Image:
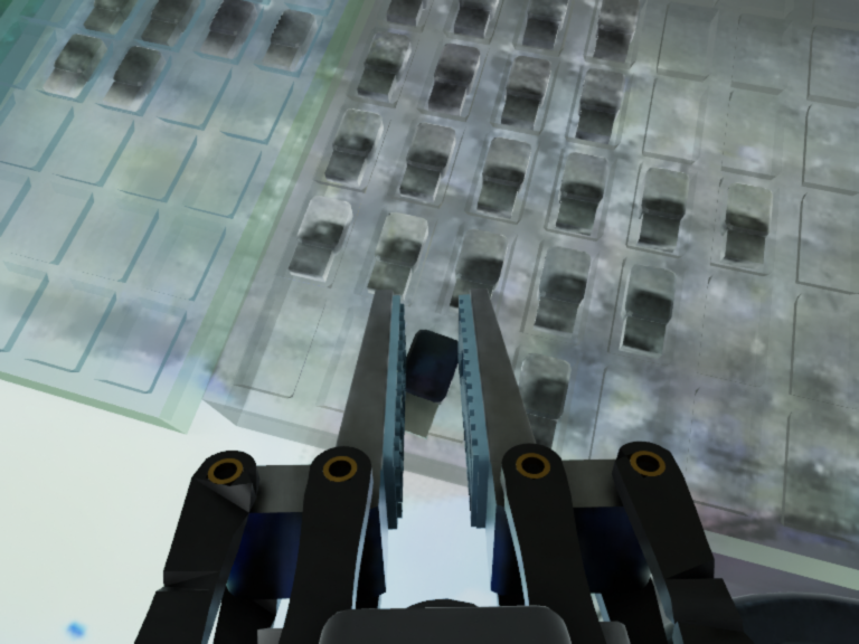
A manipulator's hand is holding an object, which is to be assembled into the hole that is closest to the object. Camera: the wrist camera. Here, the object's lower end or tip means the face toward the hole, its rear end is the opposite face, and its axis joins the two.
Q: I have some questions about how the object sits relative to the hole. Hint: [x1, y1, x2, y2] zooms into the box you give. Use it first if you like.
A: [310, 300, 560, 550]
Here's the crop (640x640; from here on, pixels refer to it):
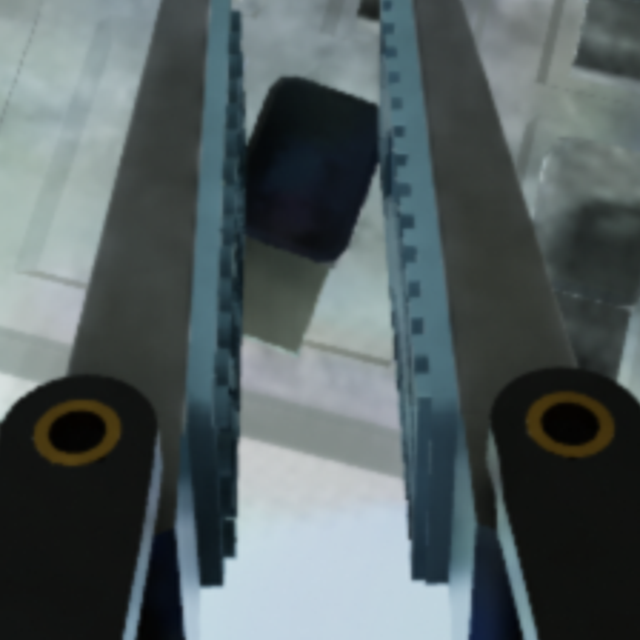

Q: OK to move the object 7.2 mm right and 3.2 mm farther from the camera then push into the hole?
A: No. Swing the object's rear end 6.4 degrees farther from the camera, pivoting on its lower end. Twist it 5.5 degrees counterclockwise, as seen from its rear end. Then make that move, and guide it straight in.

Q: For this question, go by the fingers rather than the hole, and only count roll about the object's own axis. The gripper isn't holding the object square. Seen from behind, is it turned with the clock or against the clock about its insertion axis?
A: It's turned with the clock.
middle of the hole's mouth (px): [353, 209]
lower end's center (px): [292, 219]
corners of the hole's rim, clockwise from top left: [311, 60], [466, 97], [399, 369], [235, 327]
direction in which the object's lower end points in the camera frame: [0.01, 0.28, 0.96]
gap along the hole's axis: 8.1 mm
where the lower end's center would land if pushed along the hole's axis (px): [295, 240]
